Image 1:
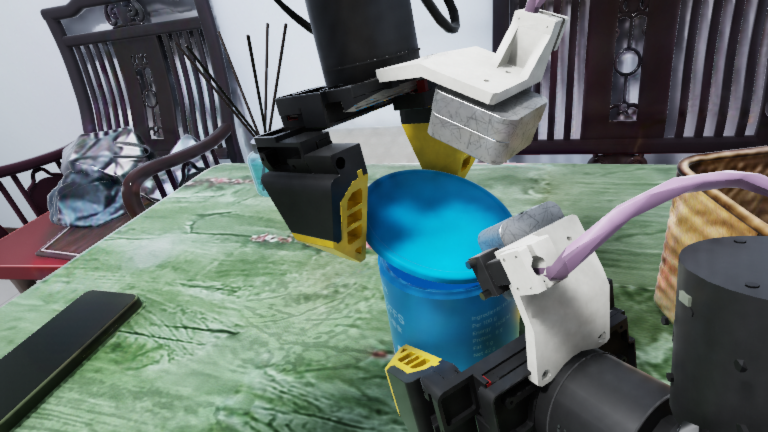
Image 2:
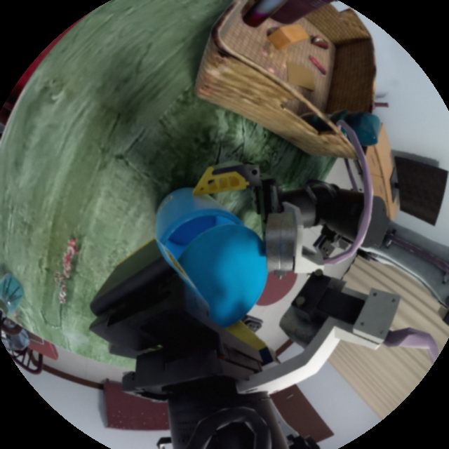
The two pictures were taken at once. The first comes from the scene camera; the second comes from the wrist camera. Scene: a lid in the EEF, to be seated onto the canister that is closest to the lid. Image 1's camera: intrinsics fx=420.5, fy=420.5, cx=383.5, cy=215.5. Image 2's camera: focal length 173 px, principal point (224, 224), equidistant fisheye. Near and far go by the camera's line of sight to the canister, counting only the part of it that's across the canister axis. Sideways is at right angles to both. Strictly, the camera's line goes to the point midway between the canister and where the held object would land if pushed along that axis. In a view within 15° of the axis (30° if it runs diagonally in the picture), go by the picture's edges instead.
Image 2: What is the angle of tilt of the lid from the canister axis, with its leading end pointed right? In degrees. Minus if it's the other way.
-18.3
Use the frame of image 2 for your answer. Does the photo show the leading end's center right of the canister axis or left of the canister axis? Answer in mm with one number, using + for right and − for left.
4.5
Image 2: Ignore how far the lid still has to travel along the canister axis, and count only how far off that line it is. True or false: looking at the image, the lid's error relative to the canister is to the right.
True
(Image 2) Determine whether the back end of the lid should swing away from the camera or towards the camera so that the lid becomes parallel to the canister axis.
away
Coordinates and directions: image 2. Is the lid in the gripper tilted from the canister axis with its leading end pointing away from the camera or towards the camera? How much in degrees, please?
away, 6.3°
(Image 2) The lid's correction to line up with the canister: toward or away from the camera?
Toward
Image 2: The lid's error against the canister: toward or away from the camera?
Away
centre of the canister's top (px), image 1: (447, 247)
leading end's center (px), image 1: (437, 221)
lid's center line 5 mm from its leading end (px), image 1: (439, 215)
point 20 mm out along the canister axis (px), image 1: (445, 222)
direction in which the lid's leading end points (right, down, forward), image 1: [-0.15, 0.75, 0.64]
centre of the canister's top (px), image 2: (207, 258)
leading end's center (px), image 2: (225, 281)
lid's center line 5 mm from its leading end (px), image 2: (228, 283)
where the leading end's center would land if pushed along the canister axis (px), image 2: (215, 263)
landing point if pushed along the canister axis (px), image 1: (440, 257)
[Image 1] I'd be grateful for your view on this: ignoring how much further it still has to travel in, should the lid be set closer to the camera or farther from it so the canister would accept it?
farther
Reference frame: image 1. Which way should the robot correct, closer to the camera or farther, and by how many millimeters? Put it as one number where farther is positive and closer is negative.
+11.0 mm
